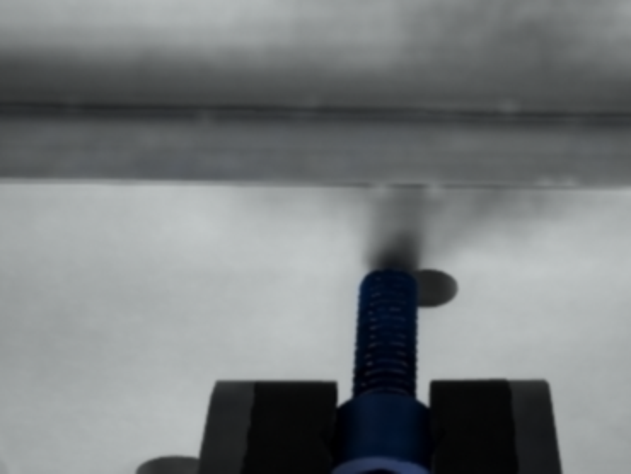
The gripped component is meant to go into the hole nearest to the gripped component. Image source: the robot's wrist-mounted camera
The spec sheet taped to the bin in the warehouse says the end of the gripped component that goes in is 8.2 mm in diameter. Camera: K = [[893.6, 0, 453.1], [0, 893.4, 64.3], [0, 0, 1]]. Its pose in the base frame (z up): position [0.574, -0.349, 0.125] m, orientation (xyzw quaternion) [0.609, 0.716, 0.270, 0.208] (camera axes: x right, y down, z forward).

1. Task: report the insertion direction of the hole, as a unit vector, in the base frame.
[0.00, 0.00, -1.00]

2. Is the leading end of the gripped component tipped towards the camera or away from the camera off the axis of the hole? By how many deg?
Away, 1°

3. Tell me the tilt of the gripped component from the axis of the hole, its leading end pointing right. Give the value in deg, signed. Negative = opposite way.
0

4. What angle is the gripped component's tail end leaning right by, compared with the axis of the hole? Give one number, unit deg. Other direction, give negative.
0

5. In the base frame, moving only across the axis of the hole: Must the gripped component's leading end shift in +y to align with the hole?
Yes

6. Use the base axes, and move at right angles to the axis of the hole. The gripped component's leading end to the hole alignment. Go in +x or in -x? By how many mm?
+x, 3.7 mm

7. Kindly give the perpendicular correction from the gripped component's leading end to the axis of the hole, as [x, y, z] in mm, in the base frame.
[3.7, 6.1, 0.0]

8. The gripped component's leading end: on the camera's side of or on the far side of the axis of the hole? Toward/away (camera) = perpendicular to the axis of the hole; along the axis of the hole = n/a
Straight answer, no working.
Camera's side

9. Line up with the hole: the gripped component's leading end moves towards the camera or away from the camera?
Away

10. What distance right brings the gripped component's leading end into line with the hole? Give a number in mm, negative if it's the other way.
5.5

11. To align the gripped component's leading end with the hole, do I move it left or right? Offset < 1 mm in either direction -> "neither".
Right

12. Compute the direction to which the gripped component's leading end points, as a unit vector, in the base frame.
[0.01, 0.01, -1.00]

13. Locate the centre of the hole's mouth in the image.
(427, 289)

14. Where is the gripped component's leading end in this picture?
(388, 284)

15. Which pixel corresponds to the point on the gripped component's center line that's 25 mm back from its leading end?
(381, 455)

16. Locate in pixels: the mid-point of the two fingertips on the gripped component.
(383, 395)

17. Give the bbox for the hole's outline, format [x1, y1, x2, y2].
[397, 270, 457, 307]

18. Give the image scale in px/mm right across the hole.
6.8

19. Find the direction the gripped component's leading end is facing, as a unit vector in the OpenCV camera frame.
[-0.02, -0.63, 0.77]

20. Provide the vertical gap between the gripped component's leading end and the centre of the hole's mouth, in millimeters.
2.4 mm

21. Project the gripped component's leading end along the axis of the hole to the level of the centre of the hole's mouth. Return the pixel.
(389, 270)

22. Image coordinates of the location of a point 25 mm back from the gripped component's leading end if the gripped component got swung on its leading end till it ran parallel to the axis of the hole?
(383, 457)

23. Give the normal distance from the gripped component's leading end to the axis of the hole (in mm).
7.1 mm

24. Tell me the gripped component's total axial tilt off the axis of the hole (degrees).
1°
